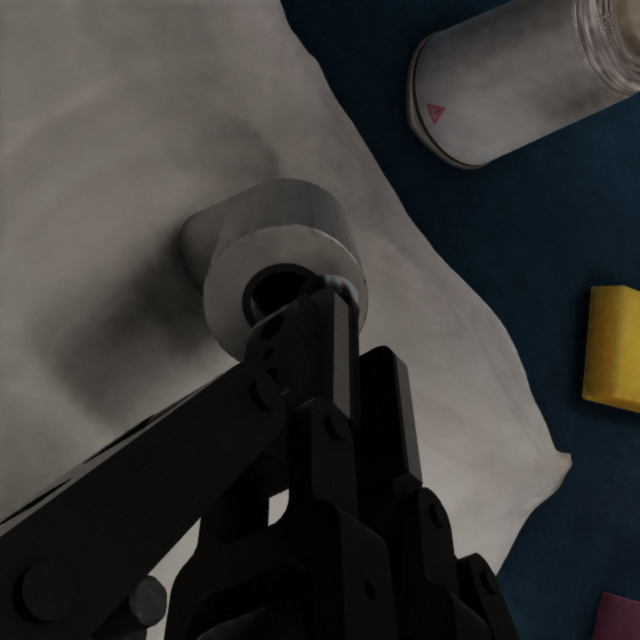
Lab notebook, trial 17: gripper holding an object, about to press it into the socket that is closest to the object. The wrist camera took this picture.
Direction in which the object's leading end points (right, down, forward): [0.02, -0.65, 0.76]
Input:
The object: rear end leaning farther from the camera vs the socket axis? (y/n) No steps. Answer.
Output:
Yes
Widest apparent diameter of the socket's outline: 70 px
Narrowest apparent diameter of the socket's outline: 63 px
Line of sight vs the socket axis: 24 deg
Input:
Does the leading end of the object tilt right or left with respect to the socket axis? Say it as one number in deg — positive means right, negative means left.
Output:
3
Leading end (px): (328, 298)
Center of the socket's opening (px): (285, 304)
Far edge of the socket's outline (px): (287, 335)
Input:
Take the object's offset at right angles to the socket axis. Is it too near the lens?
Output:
Yes
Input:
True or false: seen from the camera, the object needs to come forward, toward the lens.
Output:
False
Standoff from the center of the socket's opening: 8.4 mm
